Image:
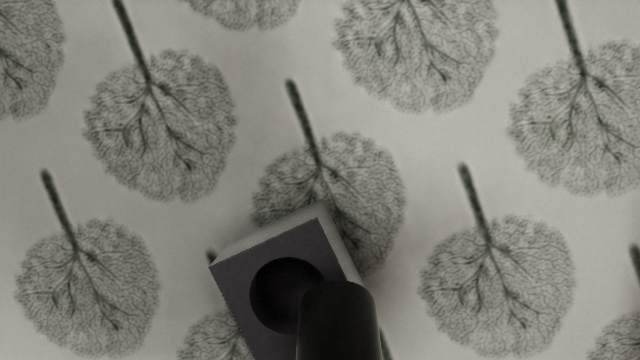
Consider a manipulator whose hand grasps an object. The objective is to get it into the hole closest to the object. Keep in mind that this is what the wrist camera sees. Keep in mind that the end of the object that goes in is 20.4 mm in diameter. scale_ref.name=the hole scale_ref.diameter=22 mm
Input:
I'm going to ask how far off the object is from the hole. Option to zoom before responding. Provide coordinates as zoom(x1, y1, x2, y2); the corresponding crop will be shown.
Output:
zoom(190, 70, 480, 360)
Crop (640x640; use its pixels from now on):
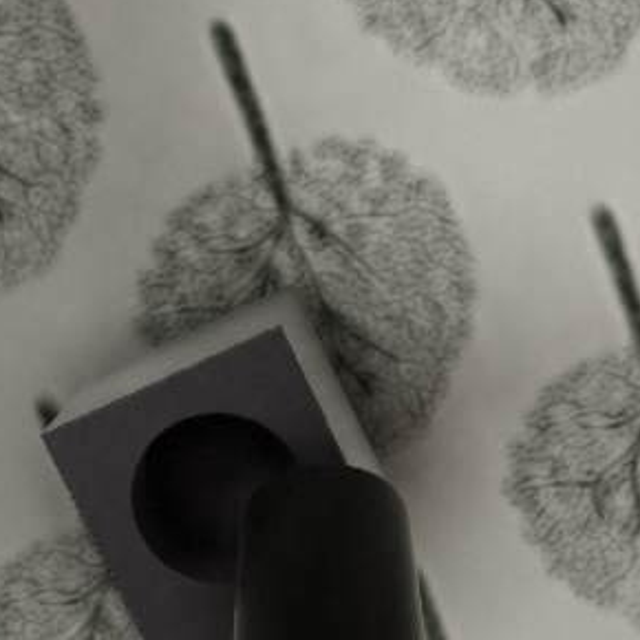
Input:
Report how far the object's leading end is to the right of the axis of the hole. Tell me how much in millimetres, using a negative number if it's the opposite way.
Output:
13
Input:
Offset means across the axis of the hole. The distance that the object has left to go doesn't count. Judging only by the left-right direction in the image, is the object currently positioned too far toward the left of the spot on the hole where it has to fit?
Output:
No
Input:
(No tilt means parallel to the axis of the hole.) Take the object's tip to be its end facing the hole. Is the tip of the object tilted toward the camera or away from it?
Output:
toward
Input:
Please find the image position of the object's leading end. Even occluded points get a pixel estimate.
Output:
(325, 527)
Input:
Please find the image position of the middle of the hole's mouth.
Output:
(218, 498)
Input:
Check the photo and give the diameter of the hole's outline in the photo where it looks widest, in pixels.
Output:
177 px
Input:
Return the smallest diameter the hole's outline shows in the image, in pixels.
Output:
169 px
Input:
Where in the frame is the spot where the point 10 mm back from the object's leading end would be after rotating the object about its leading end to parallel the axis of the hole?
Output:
(323, 560)
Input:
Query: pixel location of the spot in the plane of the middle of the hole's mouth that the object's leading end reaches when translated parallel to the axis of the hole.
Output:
(326, 510)
